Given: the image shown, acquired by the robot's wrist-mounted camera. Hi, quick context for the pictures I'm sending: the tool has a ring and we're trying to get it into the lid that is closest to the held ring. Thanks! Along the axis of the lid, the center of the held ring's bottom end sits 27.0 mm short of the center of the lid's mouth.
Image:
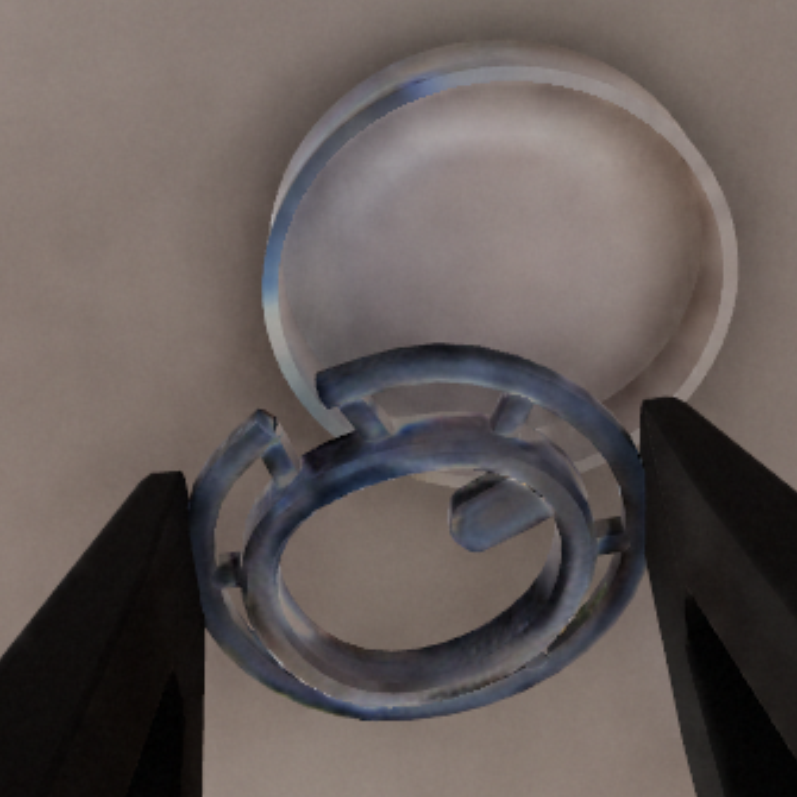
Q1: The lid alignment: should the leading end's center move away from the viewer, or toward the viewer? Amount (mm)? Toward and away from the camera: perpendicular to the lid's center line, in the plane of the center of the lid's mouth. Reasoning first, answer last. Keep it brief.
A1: Leading end at (410, 533), lid at (501, 290)
Gap along the axis ≈ 27.0 mm
Pushed straight in, it lands at (395, 356)
Its miss has a component of 49.0 px away from the viewer
Scale that way ≈ 8.7 px/mm
Offset = 49.0 / 8.7 = 5.6 mm
=> Toward, 5.6 mm
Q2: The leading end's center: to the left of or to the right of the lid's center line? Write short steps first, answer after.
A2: Leading end at (410, 533), lid at (501, 290)
Gap along the axis ≈ 27.0 mm
Pushed straight in, it lands at (395, 356)
Its miss has a component of 115.3 px to the left
Scale that way ≈ 9.96 px/mm
Offset = 115.3 / 9.96 = 11.6 mm
=> Left
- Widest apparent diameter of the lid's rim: 447 px
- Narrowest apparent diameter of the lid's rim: 391 px
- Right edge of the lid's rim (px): (724, 255)
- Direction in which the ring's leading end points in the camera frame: [-0.05, -0.44, 0.90]
